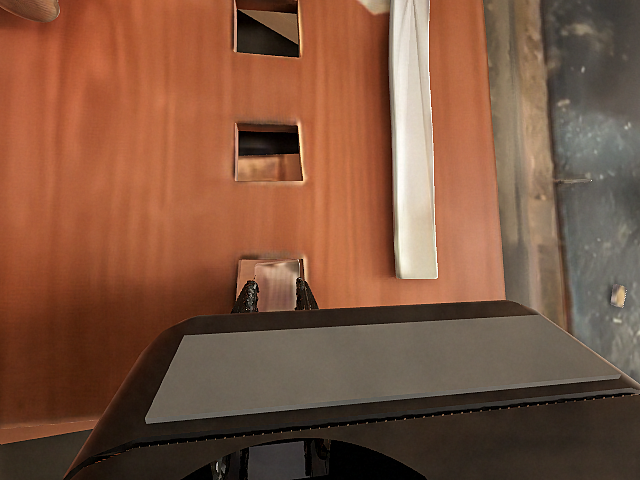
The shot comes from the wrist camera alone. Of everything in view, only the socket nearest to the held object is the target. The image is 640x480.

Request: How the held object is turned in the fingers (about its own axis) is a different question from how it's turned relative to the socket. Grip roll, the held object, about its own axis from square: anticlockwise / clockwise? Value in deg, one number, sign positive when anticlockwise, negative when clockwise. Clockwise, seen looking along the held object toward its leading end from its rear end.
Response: 1
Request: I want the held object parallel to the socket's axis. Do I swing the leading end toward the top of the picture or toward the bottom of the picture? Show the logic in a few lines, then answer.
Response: Leading end at (276, 293)
10 mm back along its center line: (276, 299)
If it were straight, that would be at (276, 295)
The difference has a component of 3.9 px toward the bottom of the picture
At about 2.19 px/mm, that's 3.9 / 2.19 = 1.8 mm
Its rear end leans asin(1.8 / 10) = 10° that way, so its leading end points toward the top of the picture
So: Down
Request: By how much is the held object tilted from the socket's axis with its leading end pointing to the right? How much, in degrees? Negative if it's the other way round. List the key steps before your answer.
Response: Leading end at (276, 293)
10 mm back along its center line: (276, 299)
If it were straight, that would be at (276, 295)
The difference has a component of 0.3 px to the left
At about 2.19 px/mm, that's 0.3 / 2.19 = 0.1 mm
Its rear end leans asin(0.1 / 10) = 1° that way, so its leading end points to the right
So: 1
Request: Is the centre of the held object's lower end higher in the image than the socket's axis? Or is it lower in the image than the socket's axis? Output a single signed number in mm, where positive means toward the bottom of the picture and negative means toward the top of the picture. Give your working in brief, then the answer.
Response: Leading end at (276, 293), socket at (270, 288)
Gap along the axis ≈ 4.2 mm
Pushed straight in, it lands at (276, 292)
Its miss has a component of 3.7 px toward the bottom of the picture
Scale that way ≈ 1.98 px/mm
Offset = 3.7 / 1.98 = 1.9 mm
So: 1.9
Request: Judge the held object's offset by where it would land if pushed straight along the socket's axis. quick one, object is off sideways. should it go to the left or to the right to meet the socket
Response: to the left
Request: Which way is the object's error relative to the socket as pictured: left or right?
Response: Right
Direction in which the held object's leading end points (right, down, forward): [-0.13, -0.11, 0.99]
